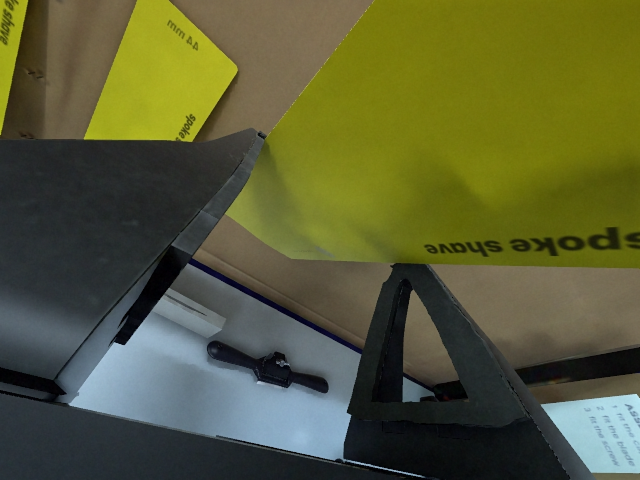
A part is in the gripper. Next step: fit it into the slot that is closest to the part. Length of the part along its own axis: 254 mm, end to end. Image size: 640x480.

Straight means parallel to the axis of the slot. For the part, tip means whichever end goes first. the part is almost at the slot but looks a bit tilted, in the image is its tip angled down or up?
its tip is angled up.
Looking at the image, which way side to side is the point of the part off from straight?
Right
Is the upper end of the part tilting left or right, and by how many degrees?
Left, 7.1 degrees
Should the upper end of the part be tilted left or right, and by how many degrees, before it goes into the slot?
Right, 7.1 degrees
